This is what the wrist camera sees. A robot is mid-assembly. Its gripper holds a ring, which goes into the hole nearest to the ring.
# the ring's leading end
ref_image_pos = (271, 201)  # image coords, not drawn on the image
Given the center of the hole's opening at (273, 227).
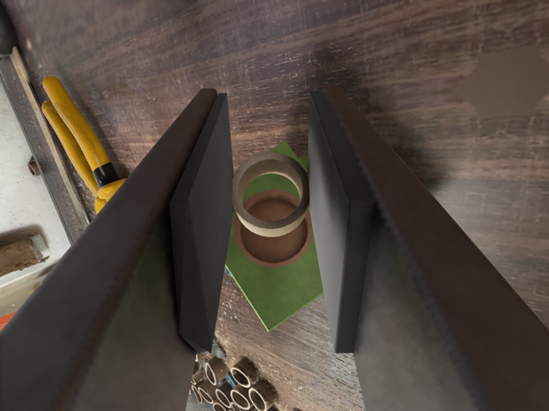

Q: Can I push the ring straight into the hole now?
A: Yes. It's lined up and straight, so guide it straight in.
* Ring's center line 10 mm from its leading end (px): (270, 190)
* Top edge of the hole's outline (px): (273, 193)
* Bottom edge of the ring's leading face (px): (271, 237)
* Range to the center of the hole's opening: 13.7 cm
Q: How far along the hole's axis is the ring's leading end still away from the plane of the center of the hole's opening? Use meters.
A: Hard to tell from nearly end-on: roughly 0.0220 to 0.0360 m. A side view would settle it.
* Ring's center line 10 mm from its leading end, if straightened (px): (270, 191)
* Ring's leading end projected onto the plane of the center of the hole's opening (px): (274, 223)
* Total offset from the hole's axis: 0.0017 m
